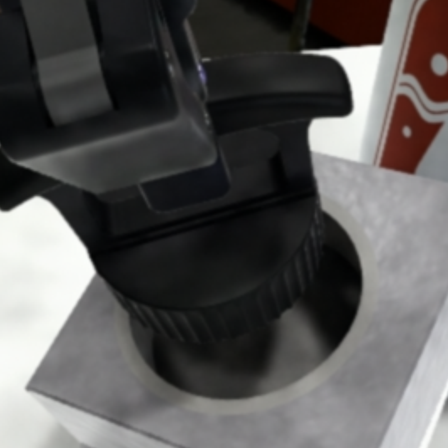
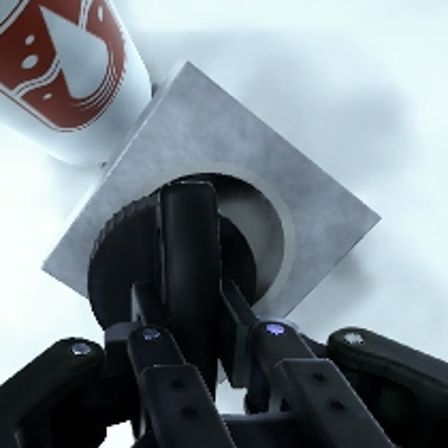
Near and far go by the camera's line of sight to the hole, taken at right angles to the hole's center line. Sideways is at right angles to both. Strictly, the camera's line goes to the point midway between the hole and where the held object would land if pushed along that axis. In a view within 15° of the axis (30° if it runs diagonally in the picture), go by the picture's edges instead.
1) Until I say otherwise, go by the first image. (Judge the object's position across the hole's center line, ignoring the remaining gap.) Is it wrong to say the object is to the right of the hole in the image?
Yes

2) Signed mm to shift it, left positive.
-1.8 mm

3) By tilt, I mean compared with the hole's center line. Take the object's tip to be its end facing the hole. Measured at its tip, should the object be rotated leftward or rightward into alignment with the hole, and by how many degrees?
Rightward, 1.6°

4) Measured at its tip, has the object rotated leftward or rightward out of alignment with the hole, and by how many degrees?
Leftward, 1.6°

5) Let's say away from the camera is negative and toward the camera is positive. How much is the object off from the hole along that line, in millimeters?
-17.5 mm

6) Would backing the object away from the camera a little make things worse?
Yes

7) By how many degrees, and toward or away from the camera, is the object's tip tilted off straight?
4.2 degrees, away from the camera.
